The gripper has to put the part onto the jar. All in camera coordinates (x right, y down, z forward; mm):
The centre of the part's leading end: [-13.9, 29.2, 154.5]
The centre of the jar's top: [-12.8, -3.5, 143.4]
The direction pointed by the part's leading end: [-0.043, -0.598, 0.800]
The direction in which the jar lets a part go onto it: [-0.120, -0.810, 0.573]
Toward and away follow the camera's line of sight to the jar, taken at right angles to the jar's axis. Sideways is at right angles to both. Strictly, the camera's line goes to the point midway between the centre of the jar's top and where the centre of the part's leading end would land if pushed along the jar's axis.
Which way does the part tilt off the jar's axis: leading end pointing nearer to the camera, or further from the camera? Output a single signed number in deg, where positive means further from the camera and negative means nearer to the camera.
+17.8
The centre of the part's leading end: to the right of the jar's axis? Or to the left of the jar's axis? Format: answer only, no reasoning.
left
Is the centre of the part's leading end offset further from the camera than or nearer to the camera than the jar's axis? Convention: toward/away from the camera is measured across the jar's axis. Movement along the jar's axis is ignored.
further
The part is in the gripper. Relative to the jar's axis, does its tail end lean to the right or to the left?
left
